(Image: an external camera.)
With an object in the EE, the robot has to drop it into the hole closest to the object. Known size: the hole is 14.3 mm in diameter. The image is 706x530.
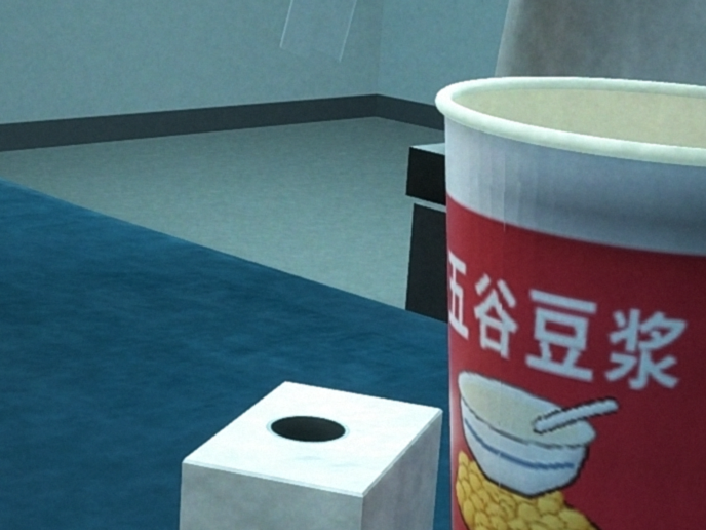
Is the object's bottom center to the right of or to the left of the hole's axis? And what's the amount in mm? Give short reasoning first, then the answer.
Bottom at (310, 53), hole at (308, 428)
Gap along the axis ≈ 71.3 mm
Pushed straight in, it lands at (287, 432)
Its miss has a component of 20.6 px to the left
Scale that way ≈ 5.27 px/mm
Offset = 20.6 / 5.27 = 3.9 mm
=> Left, 3.9 mm
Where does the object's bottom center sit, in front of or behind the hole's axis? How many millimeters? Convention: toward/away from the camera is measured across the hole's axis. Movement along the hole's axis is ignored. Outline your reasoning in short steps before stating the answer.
Bottom at (310, 53), hole at (308, 428)
Gap along the axis ≈ 71.3 mm
Pushed straight in, it lands at (287, 432)
Its miss has a component of 5.0 px toward the viewer
Scale that way ≈ 1.82 px/mm
Offset = 5.0 / 1.82 = 2.7 mm
=> In front, 2.7 mm
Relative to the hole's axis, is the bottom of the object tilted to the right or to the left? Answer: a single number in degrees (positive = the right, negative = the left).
-11
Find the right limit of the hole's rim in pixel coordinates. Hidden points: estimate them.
(345, 431)
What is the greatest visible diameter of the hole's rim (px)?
75 px
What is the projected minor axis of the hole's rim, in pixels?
26 px
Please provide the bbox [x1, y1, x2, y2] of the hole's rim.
[270, 416, 345, 442]
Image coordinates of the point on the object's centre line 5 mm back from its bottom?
(317, 26)
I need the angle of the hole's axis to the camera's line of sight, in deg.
70 degrees
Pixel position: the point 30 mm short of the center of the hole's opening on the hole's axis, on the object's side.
(317, 276)
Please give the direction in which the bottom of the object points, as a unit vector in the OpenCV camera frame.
[-0.26, 0.92, 0.29]
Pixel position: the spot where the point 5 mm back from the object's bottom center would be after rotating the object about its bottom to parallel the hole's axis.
(311, 25)
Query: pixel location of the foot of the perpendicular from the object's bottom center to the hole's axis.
(332, 53)
